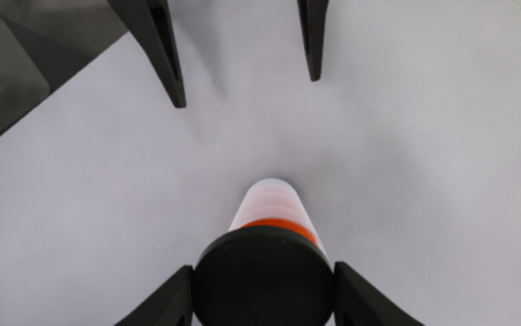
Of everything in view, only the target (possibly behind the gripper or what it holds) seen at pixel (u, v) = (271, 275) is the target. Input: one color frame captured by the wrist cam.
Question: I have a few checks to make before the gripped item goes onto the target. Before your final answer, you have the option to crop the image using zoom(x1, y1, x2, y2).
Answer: zoom(120, 76, 370, 326)
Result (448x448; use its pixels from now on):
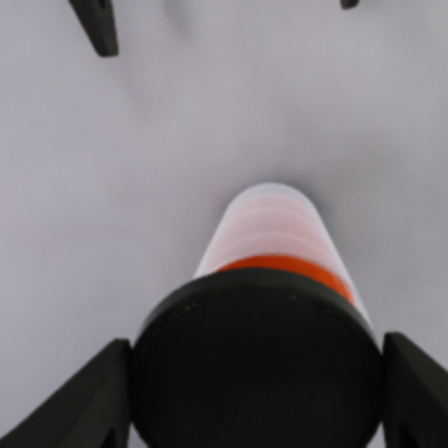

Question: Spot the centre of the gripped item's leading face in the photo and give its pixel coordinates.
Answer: [255, 378]

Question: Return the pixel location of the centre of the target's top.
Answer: [271, 357]

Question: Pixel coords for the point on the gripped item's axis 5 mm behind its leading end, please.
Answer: [255, 397]

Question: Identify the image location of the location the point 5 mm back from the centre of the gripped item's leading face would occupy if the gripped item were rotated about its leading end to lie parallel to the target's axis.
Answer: [255, 390]

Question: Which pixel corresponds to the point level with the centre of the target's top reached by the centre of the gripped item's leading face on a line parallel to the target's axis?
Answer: [257, 343]

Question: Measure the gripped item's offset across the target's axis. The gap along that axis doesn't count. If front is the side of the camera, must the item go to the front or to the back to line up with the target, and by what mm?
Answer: To the back, 2.9 mm.

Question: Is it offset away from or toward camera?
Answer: Toward

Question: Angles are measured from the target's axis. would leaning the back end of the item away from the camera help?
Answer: no

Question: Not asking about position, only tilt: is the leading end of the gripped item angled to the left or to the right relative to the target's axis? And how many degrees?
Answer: 1° left

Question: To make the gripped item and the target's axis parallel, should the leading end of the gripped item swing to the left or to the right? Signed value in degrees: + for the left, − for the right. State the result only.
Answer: -1
